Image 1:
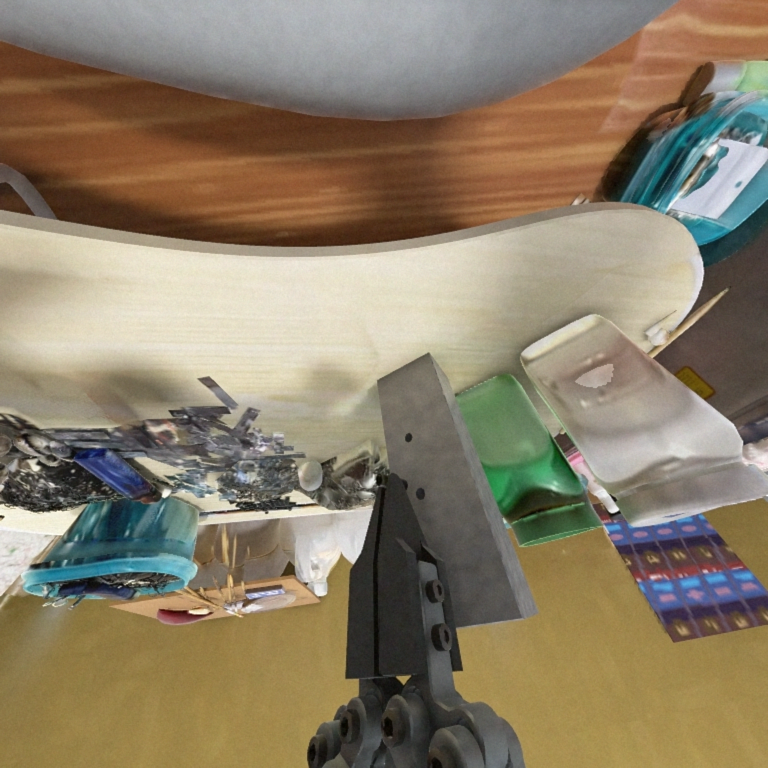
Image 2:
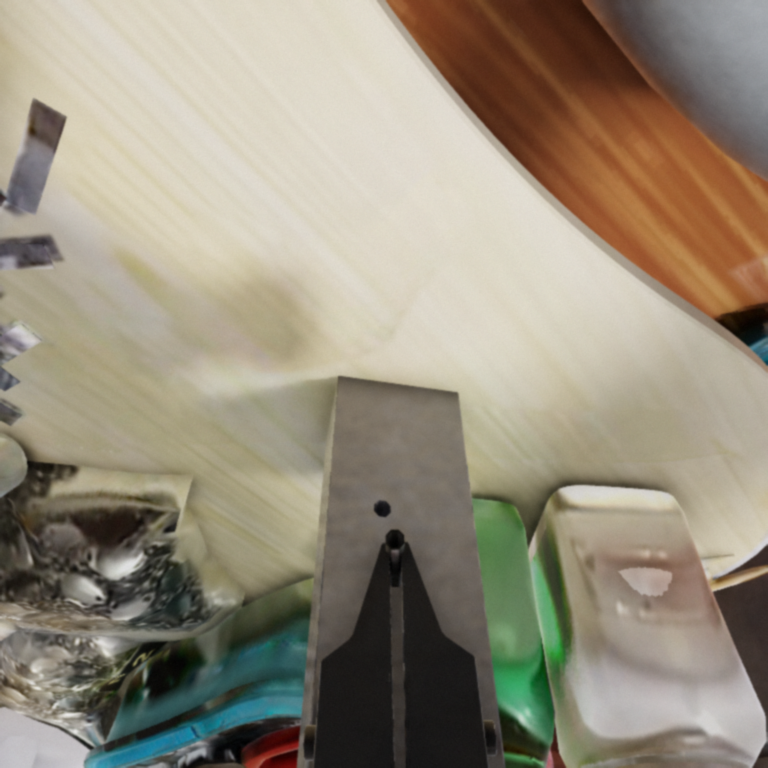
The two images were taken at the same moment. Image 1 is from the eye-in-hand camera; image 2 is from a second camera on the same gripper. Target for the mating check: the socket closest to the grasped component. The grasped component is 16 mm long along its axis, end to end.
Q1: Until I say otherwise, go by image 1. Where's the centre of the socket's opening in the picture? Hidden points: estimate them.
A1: (420, 493)

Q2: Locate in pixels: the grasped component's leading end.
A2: (404, 485)

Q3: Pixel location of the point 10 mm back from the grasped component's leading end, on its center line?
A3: (389, 481)

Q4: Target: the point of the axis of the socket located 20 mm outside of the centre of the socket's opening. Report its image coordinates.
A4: (400, 483)

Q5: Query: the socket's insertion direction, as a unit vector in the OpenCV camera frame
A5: [0.54, 0.51, 0.67]

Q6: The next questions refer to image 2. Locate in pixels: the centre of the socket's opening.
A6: (382, 611)

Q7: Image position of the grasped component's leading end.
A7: (395, 577)

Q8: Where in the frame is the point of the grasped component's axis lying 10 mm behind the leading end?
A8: (395, 554)

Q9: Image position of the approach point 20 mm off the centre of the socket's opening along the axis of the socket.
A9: (397, 569)

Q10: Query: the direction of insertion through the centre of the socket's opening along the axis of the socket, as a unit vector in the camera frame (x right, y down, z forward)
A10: [-0.18, 0.73, 0.66]

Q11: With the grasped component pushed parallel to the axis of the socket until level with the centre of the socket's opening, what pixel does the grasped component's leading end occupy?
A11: (382, 612)

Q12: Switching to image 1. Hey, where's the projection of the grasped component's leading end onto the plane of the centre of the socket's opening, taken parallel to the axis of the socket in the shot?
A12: (420, 493)

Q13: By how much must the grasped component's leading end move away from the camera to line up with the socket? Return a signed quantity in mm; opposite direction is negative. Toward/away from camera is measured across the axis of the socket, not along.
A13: 0.1

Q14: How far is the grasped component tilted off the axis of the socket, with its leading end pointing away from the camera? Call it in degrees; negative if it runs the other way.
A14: -7

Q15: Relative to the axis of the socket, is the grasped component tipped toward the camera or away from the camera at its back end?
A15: Away

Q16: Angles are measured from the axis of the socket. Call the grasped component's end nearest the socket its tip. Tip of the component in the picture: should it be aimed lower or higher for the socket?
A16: lower

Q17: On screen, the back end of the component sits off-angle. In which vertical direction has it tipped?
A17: Down

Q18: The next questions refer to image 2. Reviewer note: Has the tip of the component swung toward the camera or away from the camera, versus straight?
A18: The tip has swung 6° away from the camera.

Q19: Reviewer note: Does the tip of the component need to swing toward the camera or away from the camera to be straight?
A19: The tip needs to swing 6° toward the camera.
